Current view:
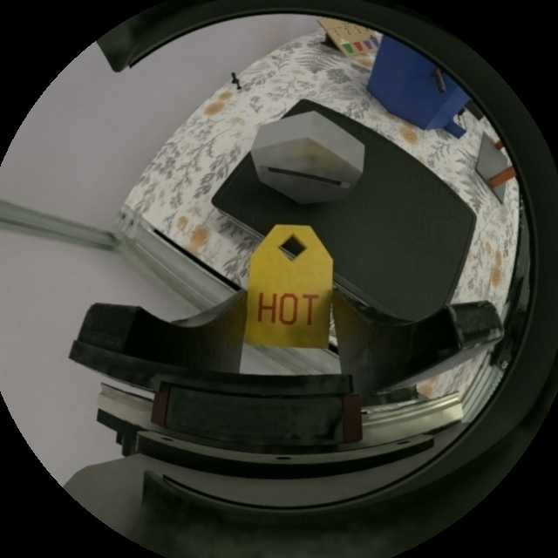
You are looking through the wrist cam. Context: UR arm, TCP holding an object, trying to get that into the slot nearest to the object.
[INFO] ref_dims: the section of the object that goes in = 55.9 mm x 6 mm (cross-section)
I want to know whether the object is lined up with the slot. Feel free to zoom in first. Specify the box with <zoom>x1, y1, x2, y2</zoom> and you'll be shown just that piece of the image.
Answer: <zoom>180, 110, 470, 400</zoom>
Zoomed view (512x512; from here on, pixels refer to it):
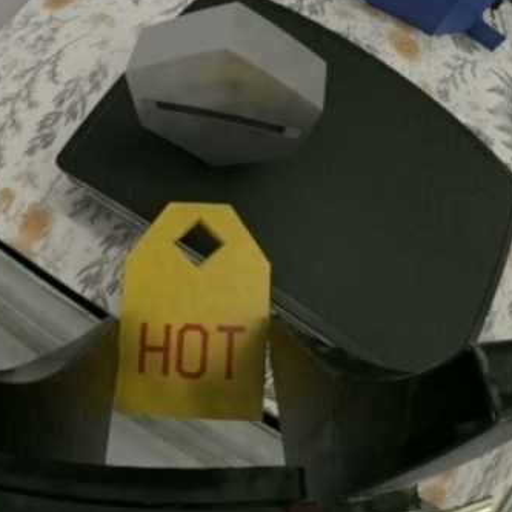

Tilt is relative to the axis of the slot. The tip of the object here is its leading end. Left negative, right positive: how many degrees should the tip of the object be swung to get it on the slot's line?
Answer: 10°

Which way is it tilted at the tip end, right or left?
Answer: left

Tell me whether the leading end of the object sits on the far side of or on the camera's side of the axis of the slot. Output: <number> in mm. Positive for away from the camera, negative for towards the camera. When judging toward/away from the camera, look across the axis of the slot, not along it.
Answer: 19

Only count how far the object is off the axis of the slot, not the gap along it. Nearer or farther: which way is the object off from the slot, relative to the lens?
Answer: Farther

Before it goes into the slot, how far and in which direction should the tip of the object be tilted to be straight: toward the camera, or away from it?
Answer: 5° toward the camera

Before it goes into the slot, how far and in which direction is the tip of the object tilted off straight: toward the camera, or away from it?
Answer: 5° away from the camera

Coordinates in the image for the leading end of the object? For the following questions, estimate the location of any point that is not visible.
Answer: [199, 205]

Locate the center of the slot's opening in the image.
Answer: [219, 115]

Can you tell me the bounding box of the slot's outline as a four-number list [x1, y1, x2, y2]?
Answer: [154, 100, 286, 134]

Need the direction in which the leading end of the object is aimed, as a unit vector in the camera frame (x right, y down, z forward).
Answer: [0.06, -0.99, 0.12]

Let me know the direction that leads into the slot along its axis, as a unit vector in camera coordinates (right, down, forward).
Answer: [0.23, -0.97, 0.03]

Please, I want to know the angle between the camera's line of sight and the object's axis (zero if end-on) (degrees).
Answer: 68 deg

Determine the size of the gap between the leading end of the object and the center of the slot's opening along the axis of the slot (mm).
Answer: 36 mm

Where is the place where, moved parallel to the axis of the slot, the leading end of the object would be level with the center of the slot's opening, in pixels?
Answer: [216, 135]

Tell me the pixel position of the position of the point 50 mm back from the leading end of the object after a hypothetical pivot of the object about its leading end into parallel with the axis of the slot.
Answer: [174, 315]
